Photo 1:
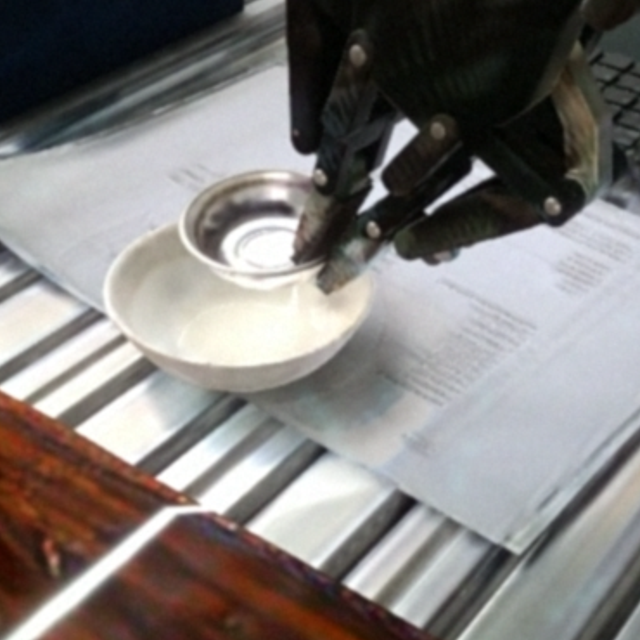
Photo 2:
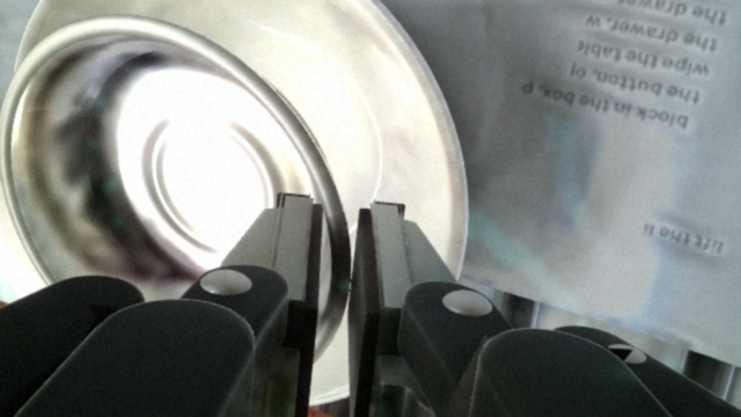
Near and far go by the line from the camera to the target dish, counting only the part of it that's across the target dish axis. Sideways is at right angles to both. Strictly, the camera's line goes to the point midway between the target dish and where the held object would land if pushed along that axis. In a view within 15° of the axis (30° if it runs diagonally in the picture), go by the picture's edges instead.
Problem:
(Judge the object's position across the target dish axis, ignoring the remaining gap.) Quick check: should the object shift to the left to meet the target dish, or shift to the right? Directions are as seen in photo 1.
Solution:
It should shift to the left.
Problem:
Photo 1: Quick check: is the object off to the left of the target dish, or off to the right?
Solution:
It's off to the right.
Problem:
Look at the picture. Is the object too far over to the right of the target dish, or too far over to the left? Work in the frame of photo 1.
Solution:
right
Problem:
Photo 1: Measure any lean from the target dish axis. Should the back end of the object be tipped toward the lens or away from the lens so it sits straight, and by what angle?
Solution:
Away from the lens, 4°
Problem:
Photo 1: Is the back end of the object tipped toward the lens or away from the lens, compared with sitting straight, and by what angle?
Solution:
Toward the lens, 4°
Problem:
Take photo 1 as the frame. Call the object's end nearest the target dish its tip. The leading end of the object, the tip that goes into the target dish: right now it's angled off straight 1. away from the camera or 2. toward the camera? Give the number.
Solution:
1
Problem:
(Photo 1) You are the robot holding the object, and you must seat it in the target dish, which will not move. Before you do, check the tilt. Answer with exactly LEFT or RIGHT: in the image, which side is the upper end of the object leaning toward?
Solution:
LEFT
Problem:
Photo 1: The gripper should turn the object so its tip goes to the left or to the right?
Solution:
So the tip goes to the left.
